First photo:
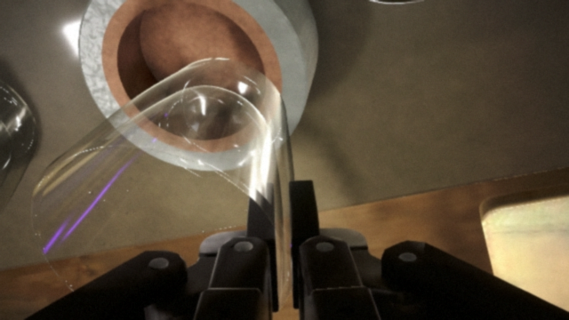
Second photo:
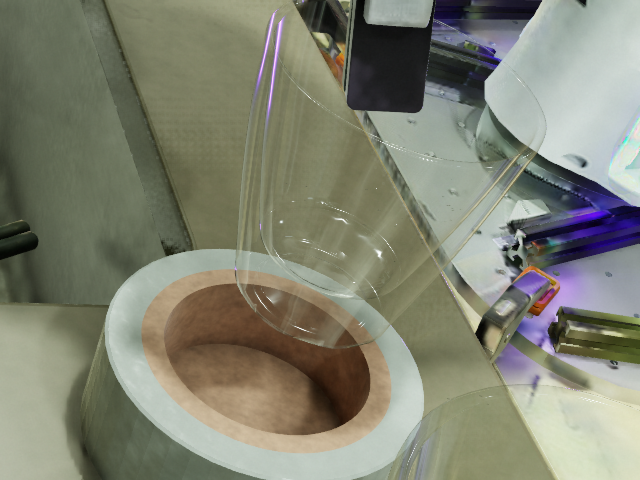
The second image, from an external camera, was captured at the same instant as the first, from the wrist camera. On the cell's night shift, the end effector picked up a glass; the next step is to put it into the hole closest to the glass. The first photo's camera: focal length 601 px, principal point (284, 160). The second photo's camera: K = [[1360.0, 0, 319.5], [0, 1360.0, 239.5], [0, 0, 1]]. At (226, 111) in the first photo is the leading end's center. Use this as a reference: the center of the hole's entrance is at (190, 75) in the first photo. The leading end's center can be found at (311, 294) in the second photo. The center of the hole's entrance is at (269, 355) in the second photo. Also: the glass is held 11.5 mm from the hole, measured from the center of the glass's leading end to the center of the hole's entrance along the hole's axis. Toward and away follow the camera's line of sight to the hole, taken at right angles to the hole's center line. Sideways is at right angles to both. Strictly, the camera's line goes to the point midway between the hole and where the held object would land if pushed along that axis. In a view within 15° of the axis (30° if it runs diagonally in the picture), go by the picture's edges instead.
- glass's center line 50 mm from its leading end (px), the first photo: (187, 196)
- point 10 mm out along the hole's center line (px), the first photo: (182, 87)
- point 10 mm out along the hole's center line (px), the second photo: (279, 329)
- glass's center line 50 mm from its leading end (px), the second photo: (375, 155)
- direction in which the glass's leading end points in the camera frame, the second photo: [-0.34, 0.75, 0.56]
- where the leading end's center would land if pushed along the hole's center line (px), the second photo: (299, 323)
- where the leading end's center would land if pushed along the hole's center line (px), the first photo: (233, 97)
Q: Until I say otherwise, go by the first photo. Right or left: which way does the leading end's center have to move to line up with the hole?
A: left
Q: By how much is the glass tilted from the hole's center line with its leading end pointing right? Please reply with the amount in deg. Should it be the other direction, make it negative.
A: -1
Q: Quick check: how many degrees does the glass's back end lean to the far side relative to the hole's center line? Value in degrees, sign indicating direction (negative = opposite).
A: 2
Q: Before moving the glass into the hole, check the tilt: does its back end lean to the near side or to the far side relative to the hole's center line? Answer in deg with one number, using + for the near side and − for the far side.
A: -2
